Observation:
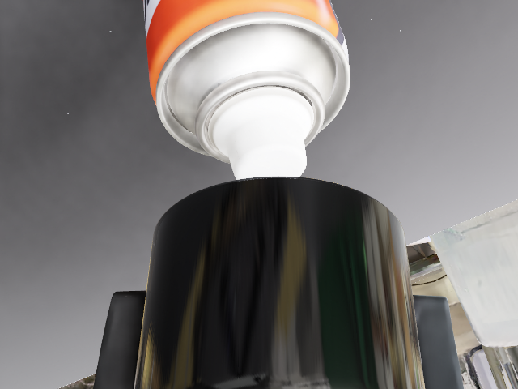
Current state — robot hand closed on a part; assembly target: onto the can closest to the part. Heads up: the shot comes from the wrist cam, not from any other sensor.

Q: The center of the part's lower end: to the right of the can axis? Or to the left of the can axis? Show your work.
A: Leading end at [278, 250], can at [271, 171]
Gap along the axis ≈ 20.6 mm
Pushed straight on, it lands at [261, 173]
Its miss has a component of 9.5 px to the left
Scale that way ≈ 4.27 px/mm
Offset = 9.5 / 4.27 = 2.2 mm
Answer: left
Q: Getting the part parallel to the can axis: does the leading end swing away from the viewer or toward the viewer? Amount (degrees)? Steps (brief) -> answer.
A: If it were straight, the part would be seen about 63° from end-on
It's seen about 60° from end-on
Its rear end leans 63 - 60 = 3° toward the viewer, so its leading end points away from the viewer
Answer: toward, 3°
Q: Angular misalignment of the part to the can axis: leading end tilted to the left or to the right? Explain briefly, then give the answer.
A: Leading end at [278, 250]
20 mm back along its center line: [278, 341]
If it were straight, that would be at [297, 340]
The difference has a component of 18.2 px to the left
At about 5.17 px/mm, that's 18.2 / 5.17 = 3.5 mm
Its rear end leans asin(3.5 / 20) = 10° that way, so its leading end points to the right
Answer: right
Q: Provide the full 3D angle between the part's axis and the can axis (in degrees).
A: 11°
